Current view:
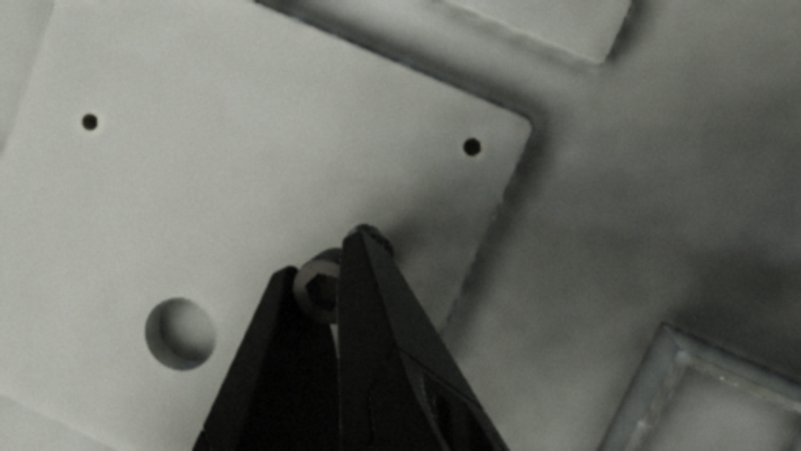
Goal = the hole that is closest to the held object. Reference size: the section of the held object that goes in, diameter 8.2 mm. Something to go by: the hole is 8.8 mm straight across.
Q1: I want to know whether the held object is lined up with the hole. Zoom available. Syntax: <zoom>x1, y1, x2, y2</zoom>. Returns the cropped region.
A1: <zoom>320, 160, 480, 320</zoom>
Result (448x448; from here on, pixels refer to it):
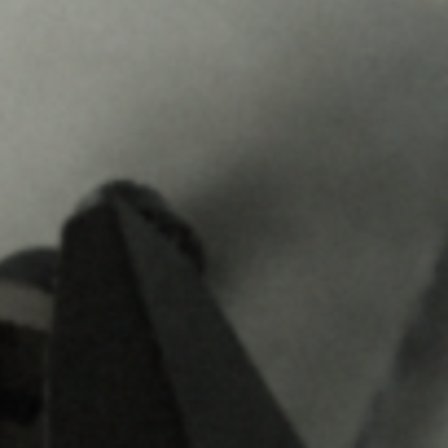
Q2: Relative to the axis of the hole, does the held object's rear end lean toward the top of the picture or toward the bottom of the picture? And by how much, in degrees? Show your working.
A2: Leading end at (154, 257)
20 mm back along its center line: (56, 335)
If it were straight, that would be at (105, 300)
The difference has a component of 37.0 px toward the bottom of the picture
At about 14.32 px/mm, that's 37.0 / 14.32 = 2.6 mm
Its rear end leans asin(2.6 / 20) = 7° that way, so its leading end points toward the top of the picture
Answer: Down, 7°
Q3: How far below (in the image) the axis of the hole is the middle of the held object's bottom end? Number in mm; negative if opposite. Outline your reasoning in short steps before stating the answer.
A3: Leading end at (154, 257), hole at (125, 237)
Gap along the axis ≈ 3.3 mm
Pushed straight in, it lands at (161, 250)
Its miss has a component of 12.5 px toward the bottom of the picture
Scale that way ≈ 12.53 px/mm
Offset = 12.5 / 12.53 = 1.0 mm
Answer: 1.0
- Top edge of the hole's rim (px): (125, 181)
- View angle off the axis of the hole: 13°
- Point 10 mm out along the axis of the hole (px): (101, 256)
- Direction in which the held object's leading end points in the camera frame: [0.31, -0.24, 0.92]
